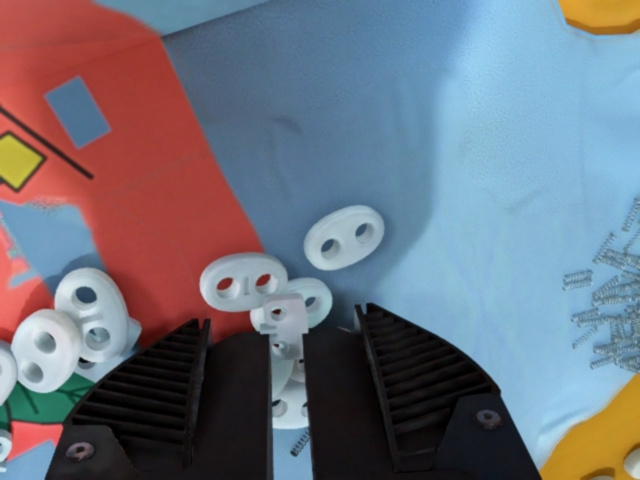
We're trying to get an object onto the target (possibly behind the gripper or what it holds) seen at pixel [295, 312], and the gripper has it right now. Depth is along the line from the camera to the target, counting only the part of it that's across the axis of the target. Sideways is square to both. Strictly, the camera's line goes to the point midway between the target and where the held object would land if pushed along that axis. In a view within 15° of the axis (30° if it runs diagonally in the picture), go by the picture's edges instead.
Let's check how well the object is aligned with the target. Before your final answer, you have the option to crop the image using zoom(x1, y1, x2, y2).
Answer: zoom(160, 220, 380, 440)
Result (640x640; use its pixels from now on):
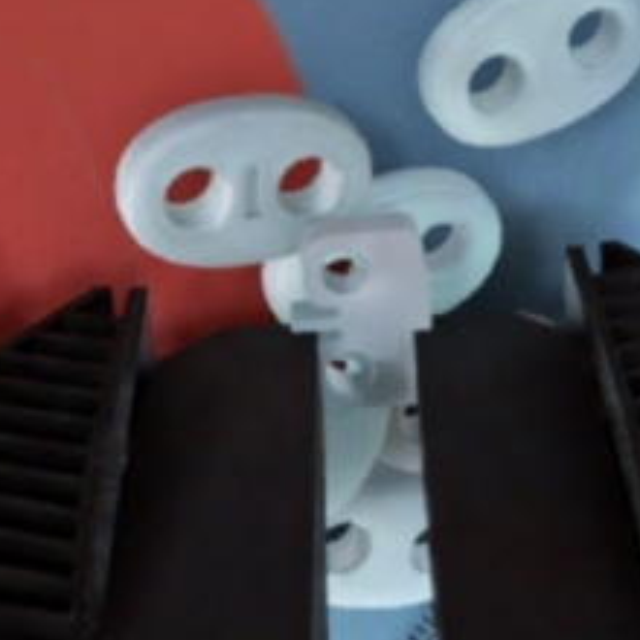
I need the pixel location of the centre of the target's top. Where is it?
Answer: (393, 268)
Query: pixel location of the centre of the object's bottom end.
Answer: (360, 302)
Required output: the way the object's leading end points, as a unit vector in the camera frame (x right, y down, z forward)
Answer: [-0.07, -0.42, 0.91]
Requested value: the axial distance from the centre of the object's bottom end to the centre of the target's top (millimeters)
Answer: 4.5
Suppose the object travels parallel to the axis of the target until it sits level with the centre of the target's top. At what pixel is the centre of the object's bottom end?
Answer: (343, 279)
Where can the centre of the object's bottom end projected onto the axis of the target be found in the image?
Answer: (410, 291)
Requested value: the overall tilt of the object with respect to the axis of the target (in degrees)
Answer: 18.1
